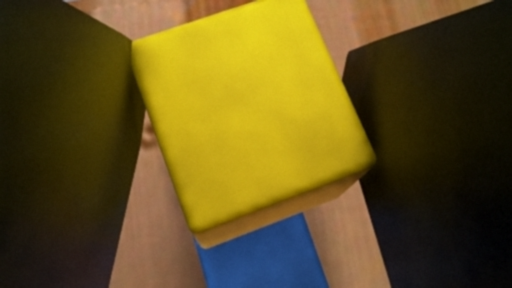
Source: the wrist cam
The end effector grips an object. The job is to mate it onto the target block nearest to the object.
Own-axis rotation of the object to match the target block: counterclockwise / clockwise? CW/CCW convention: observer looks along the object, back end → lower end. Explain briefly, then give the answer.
Across its lower end, its midline runs from (174, 176) to (311, 126)
Matched to the target block, that would run from (173, 171) to (313, 130)
So it's rolled about 4° counterclockwise
=> Clockwise

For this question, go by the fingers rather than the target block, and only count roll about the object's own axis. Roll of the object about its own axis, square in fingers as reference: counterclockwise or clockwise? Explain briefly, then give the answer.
Across its lower end, its midline runs from (174, 176) to (311, 126)
Square in the fingers, that would run from (170, 151) to (317, 150)
So it's rolled about 21° counterclockwise
=> Counterclockwise

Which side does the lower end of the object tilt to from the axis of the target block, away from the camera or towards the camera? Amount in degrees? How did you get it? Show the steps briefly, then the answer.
If it were straight, the object would be seen about 20° from end-on
It's seen about 15° from end-on
Its back end leans 20 - 15 = 5° towards the camera, so its lower end points away from the camera
=> 5° away

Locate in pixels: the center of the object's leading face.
(244, 150)

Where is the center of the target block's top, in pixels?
(239, 193)

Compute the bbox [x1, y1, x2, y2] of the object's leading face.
[149, 60, 342, 251]

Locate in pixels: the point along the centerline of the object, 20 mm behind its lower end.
(247, 122)

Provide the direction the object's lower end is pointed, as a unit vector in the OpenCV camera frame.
[-0.04, 0.26, 0.96]

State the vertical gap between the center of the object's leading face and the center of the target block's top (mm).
32.8

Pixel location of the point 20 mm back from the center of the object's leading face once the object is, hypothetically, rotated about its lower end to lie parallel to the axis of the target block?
(248, 112)

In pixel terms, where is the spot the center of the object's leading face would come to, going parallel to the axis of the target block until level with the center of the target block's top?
(240, 192)
